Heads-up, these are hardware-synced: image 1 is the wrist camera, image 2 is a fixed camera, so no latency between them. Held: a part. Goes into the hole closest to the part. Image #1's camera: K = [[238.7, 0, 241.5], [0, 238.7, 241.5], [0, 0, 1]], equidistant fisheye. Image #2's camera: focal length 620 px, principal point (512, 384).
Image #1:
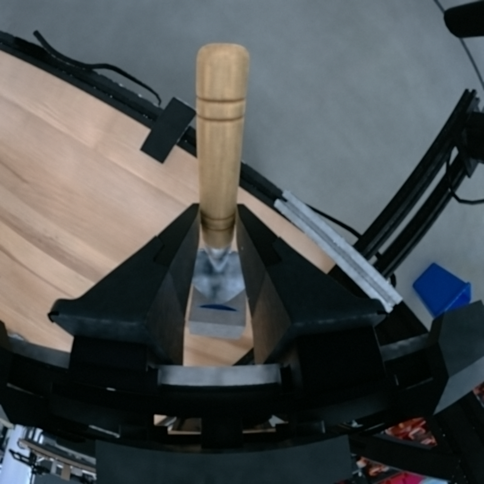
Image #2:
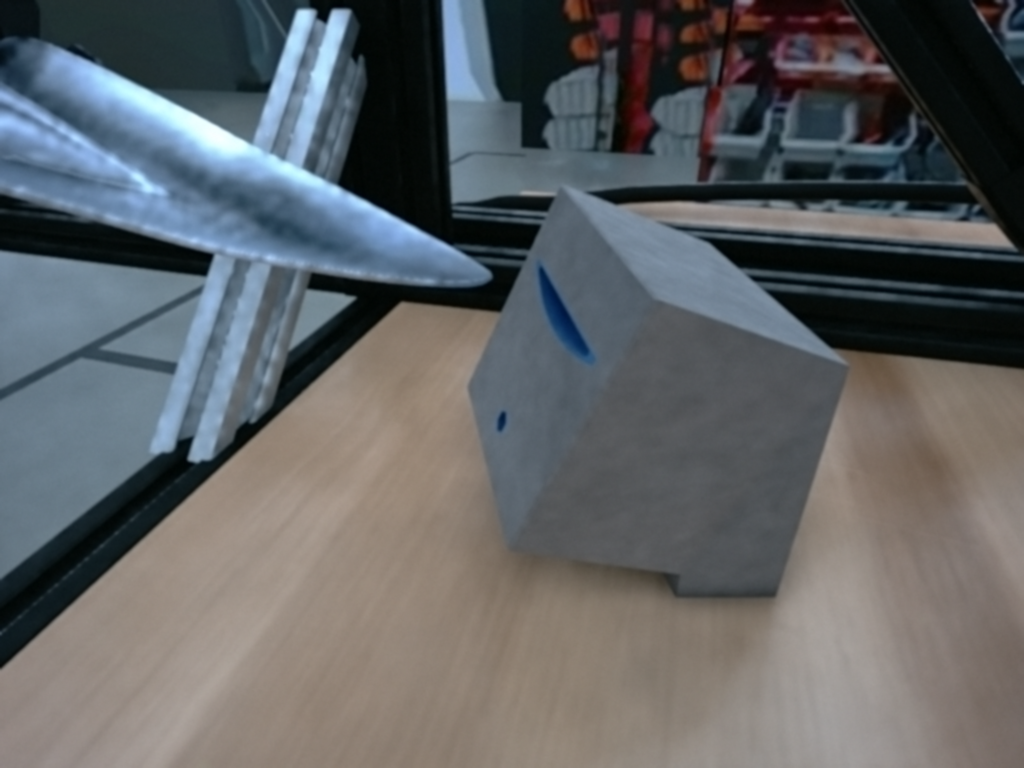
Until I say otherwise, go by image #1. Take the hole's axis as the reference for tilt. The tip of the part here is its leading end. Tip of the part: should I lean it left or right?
Left.
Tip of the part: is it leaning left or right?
Right.
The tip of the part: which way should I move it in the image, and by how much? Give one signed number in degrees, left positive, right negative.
5°
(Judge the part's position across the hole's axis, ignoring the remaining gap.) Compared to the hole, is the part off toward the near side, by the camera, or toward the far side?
Toward the near side, 3.1 mm.
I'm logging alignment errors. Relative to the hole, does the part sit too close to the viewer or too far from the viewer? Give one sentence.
It sits too close to the viewer.
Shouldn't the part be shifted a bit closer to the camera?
No
